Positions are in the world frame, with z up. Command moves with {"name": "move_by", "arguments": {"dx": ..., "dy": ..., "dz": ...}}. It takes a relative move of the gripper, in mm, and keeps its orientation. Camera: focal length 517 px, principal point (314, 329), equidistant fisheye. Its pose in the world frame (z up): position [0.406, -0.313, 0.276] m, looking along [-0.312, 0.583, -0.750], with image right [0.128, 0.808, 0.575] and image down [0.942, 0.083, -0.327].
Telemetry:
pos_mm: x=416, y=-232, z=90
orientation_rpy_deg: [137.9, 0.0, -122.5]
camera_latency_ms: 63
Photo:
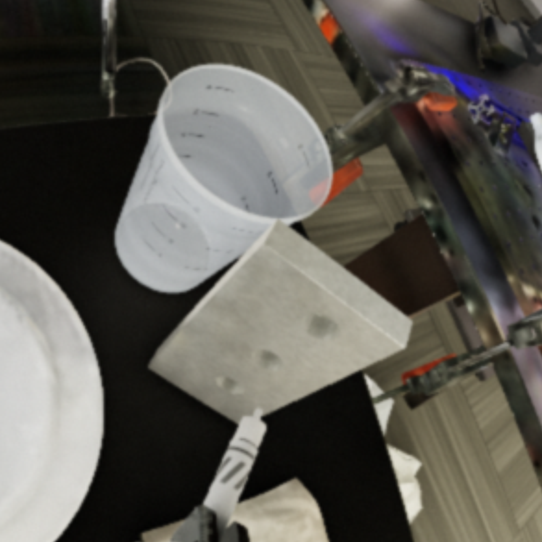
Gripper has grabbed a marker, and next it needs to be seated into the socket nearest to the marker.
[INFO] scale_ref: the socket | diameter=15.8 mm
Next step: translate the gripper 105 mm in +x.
{"name": "move_by", "arguments": {"dx": 105, "dy": 0, "dz": 0}}
